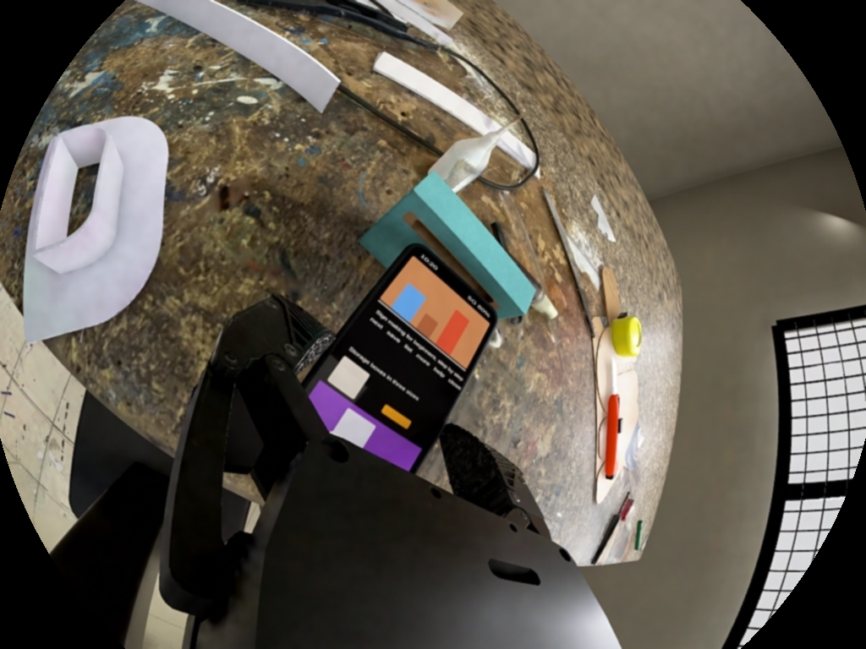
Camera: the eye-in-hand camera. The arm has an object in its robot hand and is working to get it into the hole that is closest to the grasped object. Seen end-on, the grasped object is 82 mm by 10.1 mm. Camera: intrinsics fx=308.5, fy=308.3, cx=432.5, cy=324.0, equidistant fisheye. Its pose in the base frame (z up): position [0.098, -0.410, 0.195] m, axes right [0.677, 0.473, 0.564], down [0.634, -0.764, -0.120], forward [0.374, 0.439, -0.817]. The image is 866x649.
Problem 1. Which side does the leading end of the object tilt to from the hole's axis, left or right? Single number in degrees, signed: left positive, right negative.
0

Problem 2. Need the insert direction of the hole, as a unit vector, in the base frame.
[0.00, 1.00, 0.00]

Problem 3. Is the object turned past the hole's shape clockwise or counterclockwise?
counterclockwise

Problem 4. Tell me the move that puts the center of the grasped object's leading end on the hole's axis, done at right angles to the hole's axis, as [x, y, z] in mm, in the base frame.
[-6.6, 0.0, -4.8]

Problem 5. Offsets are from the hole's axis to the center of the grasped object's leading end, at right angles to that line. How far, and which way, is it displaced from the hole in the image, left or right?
8.0 mm right

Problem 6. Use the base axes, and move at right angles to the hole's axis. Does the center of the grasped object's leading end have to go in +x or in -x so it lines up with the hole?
-x

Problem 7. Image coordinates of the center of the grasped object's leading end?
(458, 279)

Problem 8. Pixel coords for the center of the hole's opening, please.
(454, 264)

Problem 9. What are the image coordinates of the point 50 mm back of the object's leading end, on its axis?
(421, 336)

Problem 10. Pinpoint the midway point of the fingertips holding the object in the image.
(393, 369)

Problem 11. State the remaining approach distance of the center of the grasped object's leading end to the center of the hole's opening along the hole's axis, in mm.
10.4 mm

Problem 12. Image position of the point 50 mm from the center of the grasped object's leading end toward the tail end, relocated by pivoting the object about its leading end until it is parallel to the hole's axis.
(422, 336)

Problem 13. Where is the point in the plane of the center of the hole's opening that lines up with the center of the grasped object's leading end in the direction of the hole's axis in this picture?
(464, 268)

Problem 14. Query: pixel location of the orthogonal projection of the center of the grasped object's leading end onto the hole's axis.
(447, 274)

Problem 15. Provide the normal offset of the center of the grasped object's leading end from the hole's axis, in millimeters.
8.2 mm
